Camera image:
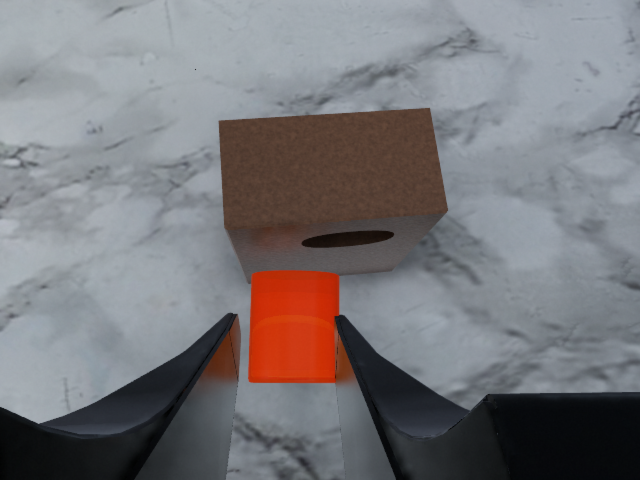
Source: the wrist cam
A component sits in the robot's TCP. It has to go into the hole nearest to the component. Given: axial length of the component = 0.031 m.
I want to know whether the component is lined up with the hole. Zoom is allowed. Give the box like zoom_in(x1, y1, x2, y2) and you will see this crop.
zoom_in(130, 110, 500, 480)
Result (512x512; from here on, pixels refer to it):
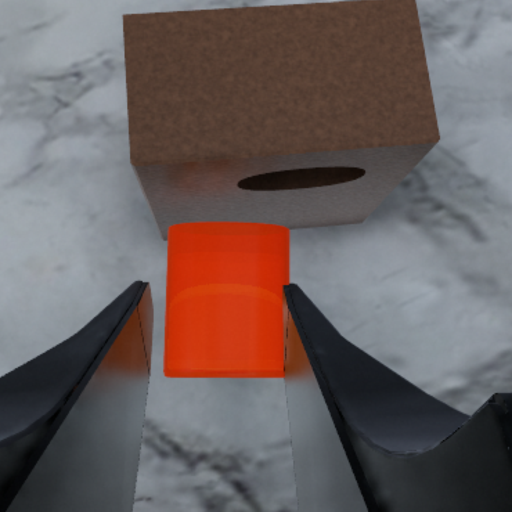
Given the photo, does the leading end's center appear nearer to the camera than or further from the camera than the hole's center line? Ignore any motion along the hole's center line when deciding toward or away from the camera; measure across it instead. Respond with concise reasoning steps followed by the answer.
Leading end at x=229, y=228, hole at x=301, y=179
Gap along the axis ≈ 8.5 mm
Pushed straight in, it lands at x=225, y=190
Its miss has a component of 3.6 px further from the camera
Scale that way ≈ 1.18 px/mm
Offset = 3.6 / 1.18 = 3.1 mm
Answer: Further
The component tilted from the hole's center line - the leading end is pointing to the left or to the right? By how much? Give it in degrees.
Right, 6°
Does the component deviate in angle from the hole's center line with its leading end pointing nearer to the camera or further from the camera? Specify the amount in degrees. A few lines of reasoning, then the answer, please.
If it were straight, the component would be seen about 78° from end-on
It's seen about 78° from end-on
Its rear end leans 78 - 78 = 0°
Answer: 0°
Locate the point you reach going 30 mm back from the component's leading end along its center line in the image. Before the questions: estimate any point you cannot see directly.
x=226, y=373
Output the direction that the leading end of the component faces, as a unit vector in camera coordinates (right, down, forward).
[0.01, -0.96, 0.27]
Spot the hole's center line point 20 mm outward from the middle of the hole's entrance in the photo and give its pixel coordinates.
x=312, y=271
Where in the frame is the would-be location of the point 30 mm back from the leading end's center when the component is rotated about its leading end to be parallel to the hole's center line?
x=242, y=372
